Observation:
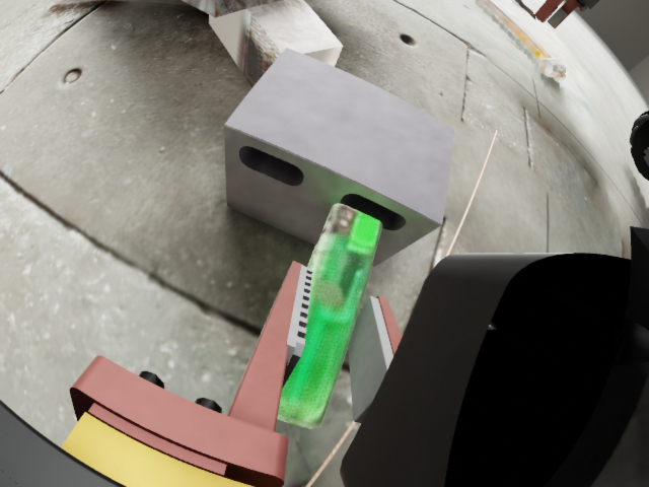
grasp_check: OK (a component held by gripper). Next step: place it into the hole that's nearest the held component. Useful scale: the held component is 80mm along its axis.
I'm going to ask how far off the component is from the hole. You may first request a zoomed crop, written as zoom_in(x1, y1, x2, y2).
zoom_in(220, 150, 550, 480)
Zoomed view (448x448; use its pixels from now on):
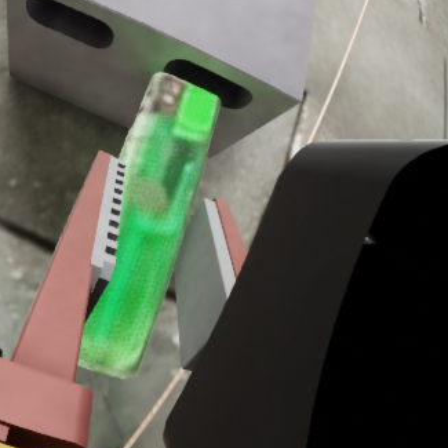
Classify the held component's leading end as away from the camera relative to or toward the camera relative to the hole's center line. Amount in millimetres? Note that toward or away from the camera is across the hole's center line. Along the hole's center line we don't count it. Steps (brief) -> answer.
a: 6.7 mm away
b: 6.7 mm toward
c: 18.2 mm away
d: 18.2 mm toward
Leading end at [185, 91], hole at [207, 85]
Gap along the axis ≈ 0.2 mm
Pushed straight in, it lands at [186, 90]
Its miss has a component of 11.8 px away from the camera
Scale that way ≈ 1.76 px/mm
Offset = 11.8 / 1.76 = 6.7 mm
Answer: a
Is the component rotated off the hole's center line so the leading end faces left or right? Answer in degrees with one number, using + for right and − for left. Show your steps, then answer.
Leading end at [185, 91]
50 mm back along its center line: [130, 257]
If it were straight, that would be at [128, 256]
The difference has a component of 1.8 px right
At about 3.94 px/mm, that's 1.8 / 3.94 = 0.5 mm
Its rear end leans asin(0.5 / 50) = 1° that way, so its leading end points left
Answer: -1
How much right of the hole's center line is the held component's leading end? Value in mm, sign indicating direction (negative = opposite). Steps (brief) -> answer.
Leading end at [185, 91], hole at [207, 85]
Gap along the axis ≈ 0.2 mm
Pushed straight in, it lands at [186, 90]
Its miss has a component of 18.9 px left
Scale that way ≈ 3.49 px/mm
Offset = 18.9 / 3.49 = 5.4 mm
Answer: -5.4
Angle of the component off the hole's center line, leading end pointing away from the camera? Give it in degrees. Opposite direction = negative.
0
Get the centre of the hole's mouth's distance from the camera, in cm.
11.7 cm
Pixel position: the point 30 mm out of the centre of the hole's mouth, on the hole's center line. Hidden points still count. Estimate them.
[176, 184]
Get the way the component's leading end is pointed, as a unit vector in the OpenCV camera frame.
[0.32, -0.87, 0.38]
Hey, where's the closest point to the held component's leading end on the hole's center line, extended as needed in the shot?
[207, 86]
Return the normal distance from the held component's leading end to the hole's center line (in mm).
8.6 mm
